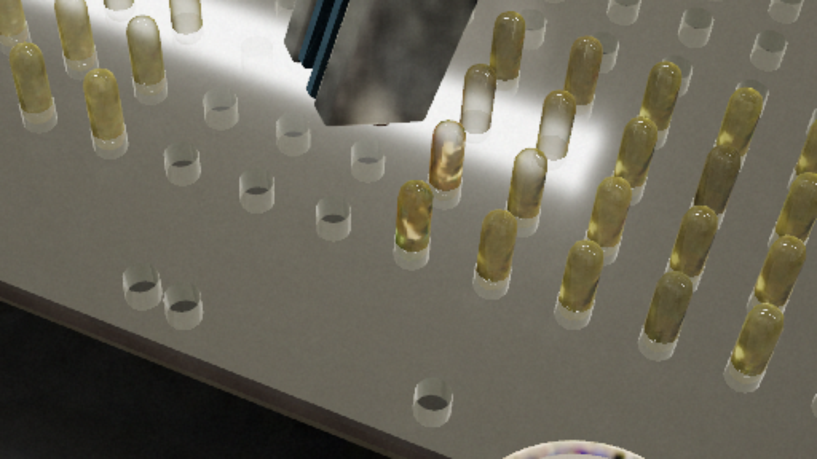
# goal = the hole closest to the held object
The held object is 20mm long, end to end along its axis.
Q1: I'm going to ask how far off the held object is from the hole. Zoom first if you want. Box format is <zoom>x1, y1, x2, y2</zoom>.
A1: <zoom>310, 50, 470, 210</zoom>
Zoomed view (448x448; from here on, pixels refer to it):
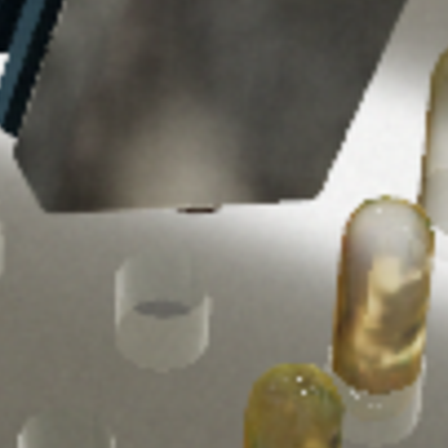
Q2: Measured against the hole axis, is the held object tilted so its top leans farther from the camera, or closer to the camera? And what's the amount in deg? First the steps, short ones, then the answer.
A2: If it were straight, the held object would be seen about 42° from end-on
It's seen about 46° from end-on
Its top leans 46 - 42 = 4° farther from the camera, so its leading end points closer to the camera
So: farther, 4°
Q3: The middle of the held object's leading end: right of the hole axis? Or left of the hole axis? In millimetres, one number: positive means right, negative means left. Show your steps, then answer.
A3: Leading end at [189, 201], hole at [163, 282]
Gap along the axis ≈ 8.0 mm
Pushed straight in, it lands at [186, 282]
Its miss has a component of 22.7 px right
Scale that way ≈ 14.96 px/mm
Offset = 22.7 / 14.96 = 1.5 mm
So: 1.5
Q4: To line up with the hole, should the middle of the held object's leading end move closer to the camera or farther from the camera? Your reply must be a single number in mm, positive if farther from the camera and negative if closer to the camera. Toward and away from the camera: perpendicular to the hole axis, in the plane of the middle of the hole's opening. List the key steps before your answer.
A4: Leading end at [189, 201], hole at [163, 282]
Gap along the axis ≈ 8.0 mm
Pushed straight in, it lands at [186, 282]
Its miss has a component of 1.0 px farther from the camera
Scale that way ≈ 11.29 px/mm
Offset = 1.0 / 11.29 = 0.1 mm
So: -0.1
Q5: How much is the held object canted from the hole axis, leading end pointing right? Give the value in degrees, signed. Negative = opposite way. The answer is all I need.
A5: -8
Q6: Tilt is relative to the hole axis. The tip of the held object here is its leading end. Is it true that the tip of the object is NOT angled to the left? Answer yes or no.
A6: no
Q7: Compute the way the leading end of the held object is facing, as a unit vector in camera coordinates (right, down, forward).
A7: [-0.18, 0.65, 0.74]
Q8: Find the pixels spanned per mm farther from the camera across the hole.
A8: 11.3
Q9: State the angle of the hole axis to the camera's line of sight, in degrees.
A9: 41°
